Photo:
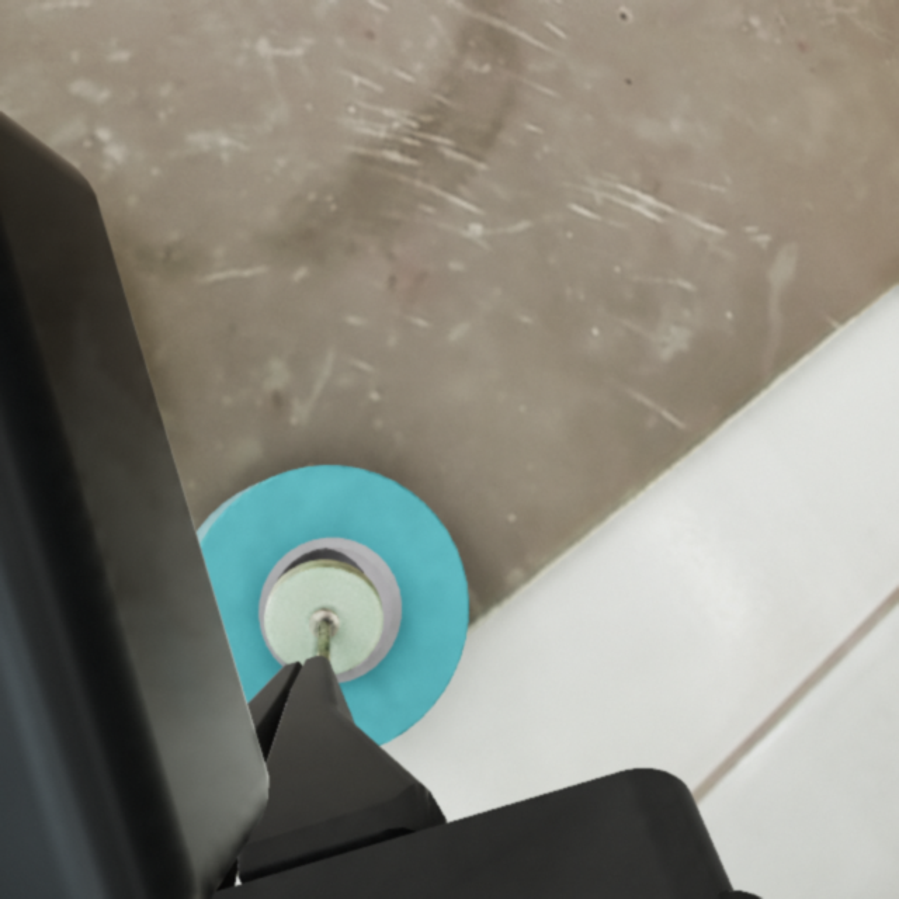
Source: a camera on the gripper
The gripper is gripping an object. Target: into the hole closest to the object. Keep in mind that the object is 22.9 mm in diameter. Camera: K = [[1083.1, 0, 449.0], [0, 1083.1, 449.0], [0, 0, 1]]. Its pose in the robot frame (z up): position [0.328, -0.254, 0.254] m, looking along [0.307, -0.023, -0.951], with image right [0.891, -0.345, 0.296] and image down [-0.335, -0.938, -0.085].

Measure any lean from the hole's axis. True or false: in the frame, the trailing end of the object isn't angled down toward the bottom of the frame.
False
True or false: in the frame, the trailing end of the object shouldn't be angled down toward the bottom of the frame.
True
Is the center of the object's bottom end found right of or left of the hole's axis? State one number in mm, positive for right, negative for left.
-2.4
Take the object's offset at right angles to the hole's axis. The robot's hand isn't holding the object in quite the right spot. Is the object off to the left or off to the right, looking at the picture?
It's off to the left.
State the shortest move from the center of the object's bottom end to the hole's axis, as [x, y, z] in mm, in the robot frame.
[2.3, -0.7, 0.0]
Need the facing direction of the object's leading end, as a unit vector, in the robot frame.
[0.28, 0.25, -0.93]
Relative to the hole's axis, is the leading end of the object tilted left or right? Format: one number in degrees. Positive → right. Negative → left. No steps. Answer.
10
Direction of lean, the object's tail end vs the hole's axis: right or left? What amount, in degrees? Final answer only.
Left, 10°
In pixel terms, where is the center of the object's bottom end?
[324, 612]
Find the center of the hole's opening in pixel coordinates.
[331, 610]
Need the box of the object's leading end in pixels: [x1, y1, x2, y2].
[265, 558, 381, 666]
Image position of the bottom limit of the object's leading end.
[323, 666]
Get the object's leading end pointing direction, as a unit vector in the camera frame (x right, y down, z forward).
[-0.11, -0.25, 0.96]
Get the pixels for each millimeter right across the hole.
4.9
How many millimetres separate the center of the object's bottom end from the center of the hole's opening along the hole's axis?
Hard to tell from nearly end-on: about 0 to 12 mm. A side view would settle it.
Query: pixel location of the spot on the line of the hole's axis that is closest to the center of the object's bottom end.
[336, 611]
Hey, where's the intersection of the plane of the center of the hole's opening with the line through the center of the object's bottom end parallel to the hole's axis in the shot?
[320, 611]
